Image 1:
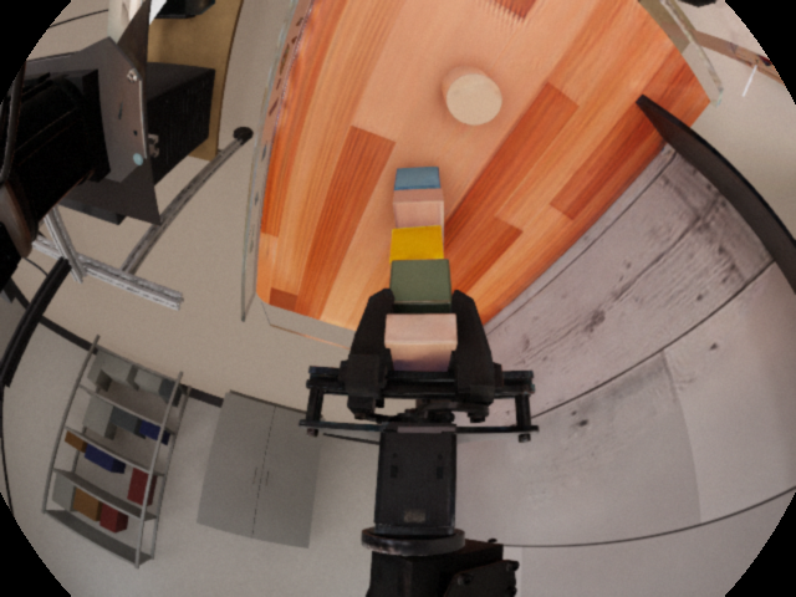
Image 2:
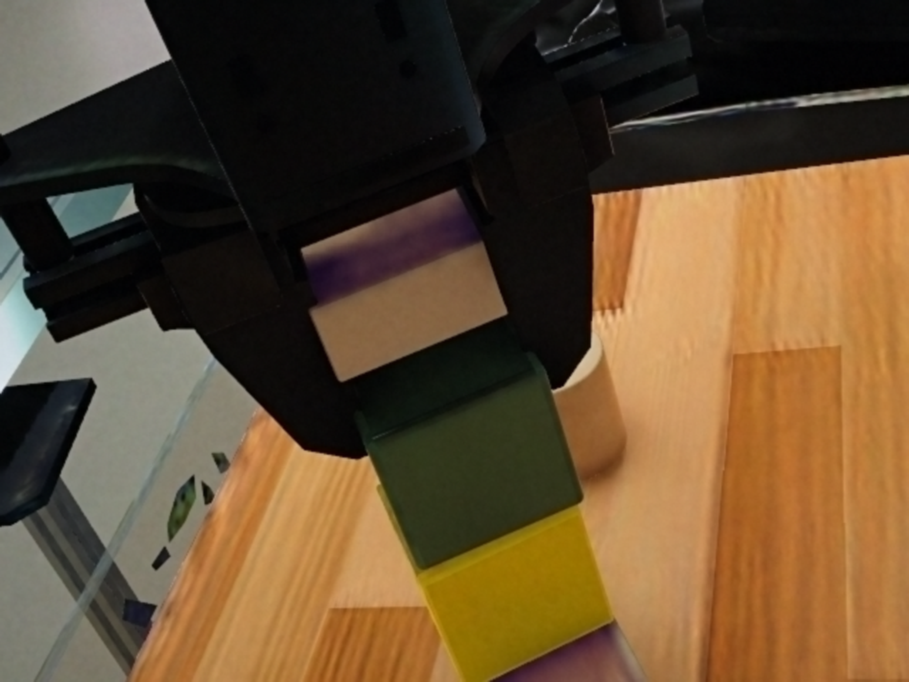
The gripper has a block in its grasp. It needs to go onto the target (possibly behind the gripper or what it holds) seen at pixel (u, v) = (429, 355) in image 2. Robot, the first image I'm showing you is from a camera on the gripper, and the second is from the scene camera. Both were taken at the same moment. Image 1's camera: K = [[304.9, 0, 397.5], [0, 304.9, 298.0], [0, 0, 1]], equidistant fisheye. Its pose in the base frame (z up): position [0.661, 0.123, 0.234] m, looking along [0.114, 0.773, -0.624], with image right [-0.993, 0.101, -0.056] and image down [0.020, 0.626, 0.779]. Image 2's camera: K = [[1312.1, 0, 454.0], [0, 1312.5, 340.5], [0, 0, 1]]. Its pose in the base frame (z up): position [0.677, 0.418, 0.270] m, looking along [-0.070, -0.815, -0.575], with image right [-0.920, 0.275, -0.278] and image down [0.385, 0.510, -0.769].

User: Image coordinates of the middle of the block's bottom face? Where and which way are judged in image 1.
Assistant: (421, 330)
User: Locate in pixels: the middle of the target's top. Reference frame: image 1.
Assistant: (421, 321)
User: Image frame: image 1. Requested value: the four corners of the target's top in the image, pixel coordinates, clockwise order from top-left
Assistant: (387, 303), (453, 302), (450, 336), (394, 337)
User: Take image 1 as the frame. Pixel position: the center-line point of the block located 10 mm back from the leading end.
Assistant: (421, 349)
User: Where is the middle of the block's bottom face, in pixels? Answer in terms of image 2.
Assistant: (409, 298)
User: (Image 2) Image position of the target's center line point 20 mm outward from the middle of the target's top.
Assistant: (391, 254)
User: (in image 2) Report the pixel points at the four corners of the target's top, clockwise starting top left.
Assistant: (324, 345), (489, 276), (546, 367), (362, 445)
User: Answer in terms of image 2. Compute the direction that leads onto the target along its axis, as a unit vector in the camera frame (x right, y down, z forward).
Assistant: [0.28, 0.77, 0.58]
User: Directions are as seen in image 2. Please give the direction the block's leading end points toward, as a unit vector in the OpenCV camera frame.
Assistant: [0.28, 0.75, 0.59]
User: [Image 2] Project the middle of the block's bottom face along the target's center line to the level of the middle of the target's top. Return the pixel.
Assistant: (425, 339)
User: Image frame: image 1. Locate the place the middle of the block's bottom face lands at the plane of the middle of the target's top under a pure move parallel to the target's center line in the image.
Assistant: (421, 315)
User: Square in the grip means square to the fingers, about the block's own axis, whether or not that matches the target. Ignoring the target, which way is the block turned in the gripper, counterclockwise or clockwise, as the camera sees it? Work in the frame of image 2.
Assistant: It's turned counterclockwise in the gripper.
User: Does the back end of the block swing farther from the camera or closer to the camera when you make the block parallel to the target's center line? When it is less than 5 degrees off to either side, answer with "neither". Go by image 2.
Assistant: neither
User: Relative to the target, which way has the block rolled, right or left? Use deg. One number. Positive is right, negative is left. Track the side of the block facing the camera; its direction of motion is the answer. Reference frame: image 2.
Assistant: -1.1
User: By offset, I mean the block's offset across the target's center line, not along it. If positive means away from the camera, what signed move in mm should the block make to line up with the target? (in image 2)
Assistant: -4.7 mm
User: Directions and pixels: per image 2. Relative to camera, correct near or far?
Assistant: Near
